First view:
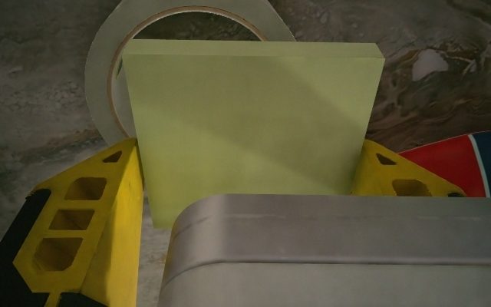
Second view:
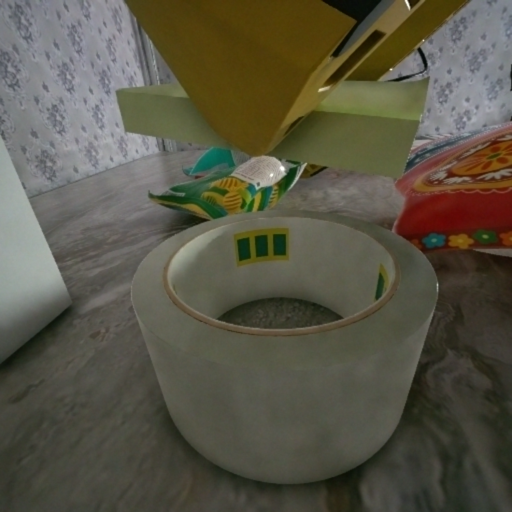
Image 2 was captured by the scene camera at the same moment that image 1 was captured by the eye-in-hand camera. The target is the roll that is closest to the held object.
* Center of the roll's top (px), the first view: (199, 97)
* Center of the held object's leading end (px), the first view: (249, 137)
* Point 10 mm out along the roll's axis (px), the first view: (199, 107)
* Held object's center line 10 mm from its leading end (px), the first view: (250, 155)
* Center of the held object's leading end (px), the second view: (291, 124)
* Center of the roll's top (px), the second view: (277, 254)
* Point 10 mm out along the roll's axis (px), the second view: (276, 228)
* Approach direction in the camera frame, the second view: [0.06, 0.88, 0.47]
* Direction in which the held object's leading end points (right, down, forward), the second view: [-0.02, 0.81, 0.59]
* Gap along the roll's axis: 4.1 cm
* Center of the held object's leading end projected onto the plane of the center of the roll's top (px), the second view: (291, 234)
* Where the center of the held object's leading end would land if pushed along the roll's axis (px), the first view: (240, 93)
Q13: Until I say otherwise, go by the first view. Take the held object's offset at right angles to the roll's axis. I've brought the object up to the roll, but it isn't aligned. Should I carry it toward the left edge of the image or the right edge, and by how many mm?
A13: The left edge, 19 mm
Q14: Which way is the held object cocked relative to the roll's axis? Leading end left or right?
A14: Right
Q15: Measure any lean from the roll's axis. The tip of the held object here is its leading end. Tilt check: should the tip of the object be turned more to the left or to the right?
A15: left
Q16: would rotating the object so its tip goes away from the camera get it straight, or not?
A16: yes
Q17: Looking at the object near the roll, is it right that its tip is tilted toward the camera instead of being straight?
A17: Yes
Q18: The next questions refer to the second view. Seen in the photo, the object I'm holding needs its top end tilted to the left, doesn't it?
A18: Yes
